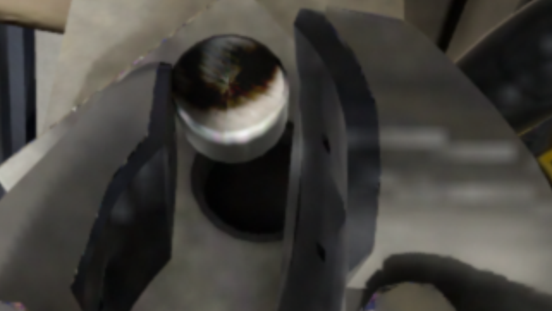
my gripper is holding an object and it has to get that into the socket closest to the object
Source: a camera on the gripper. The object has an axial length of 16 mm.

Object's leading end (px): (233, 115)
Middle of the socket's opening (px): (261, 177)
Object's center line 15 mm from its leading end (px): (230, 86)
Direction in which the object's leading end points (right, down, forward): [-0.03, 0.28, 0.96]
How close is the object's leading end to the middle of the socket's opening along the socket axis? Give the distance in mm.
Hard to tell from nearly end-on: probably 5 to 21 mm. A side view would settle it.
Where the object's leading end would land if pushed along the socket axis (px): (239, 147)
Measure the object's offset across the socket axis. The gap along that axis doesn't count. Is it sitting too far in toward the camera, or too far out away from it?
Too far out away from it
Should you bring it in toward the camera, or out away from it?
In toward the camera
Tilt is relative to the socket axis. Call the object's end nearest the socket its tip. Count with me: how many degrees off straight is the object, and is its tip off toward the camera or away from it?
4 degrees, away from the camera.
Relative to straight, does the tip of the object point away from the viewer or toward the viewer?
away
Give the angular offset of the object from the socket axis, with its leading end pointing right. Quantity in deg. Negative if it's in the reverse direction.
-1
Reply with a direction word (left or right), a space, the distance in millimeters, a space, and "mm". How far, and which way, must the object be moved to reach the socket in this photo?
right 2.6 mm
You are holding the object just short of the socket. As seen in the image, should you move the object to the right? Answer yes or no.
Yes
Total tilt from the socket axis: 5°
